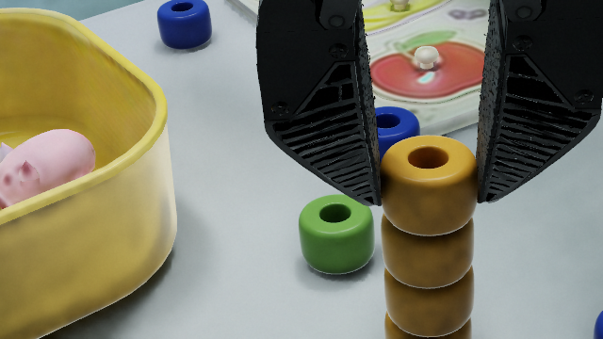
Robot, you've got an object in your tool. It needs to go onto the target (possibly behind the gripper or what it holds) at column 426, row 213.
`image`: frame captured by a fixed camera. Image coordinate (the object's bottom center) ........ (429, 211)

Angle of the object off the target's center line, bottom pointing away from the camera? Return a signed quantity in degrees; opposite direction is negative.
0

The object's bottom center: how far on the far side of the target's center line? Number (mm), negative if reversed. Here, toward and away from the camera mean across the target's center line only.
-2.5

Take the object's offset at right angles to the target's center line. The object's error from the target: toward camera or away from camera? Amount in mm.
Toward camera, 2.5 mm.

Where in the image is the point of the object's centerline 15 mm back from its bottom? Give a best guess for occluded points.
(428, 169)

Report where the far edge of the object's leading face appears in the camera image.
(428, 186)

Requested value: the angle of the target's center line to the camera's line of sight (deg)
54°

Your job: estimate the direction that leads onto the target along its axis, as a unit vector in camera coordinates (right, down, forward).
[0.09, 0.83, 0.55]

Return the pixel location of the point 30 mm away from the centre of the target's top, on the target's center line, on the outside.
(424, 127)

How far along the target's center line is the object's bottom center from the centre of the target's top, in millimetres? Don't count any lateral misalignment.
2.4 mm

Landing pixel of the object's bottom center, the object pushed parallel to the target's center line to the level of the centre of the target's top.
(429, 217)

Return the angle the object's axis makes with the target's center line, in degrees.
1°
